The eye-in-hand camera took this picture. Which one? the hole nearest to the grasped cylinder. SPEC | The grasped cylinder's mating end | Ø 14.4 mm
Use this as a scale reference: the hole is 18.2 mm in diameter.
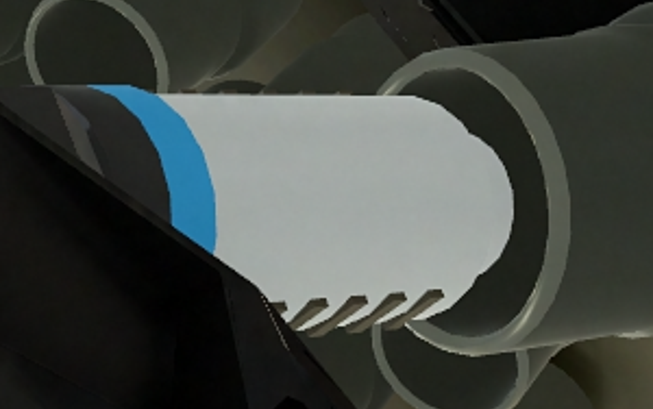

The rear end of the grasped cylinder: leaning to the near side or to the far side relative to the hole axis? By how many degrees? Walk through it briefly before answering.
Leading end at [453, 205]
20 mm back along its center line: [245, 214]
If it were straight, that would be at [214, 236]
The difference has a component of 30.2 px to the near side
At about 9.84 px/mm, that's 30.2 / 9.84 = 3.1 mm
Its rear end leans asin(3.1 / 20) = 9° that way, so its leading end points to the far side
=> Near side, 9 deg

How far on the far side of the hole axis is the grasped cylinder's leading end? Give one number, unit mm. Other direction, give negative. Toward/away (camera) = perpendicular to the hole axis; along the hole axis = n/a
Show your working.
Leading end at [453, 205], hole at [448, 203]
Gap along the axis ≈ 2.0 mm
Pushed straight in, it lands at [475, 202]
Its miss has a component of 26.6 px to the near side
Scale that way ≈ 10.07 px/mm
Offset = 26.6 / 10.07 = 2.6 mm
=> -2.6

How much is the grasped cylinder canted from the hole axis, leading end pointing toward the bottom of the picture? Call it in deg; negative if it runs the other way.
+3

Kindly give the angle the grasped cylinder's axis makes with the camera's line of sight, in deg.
39 deg

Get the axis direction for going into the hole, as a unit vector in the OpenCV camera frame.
[0.81, -0.05, 0.58]
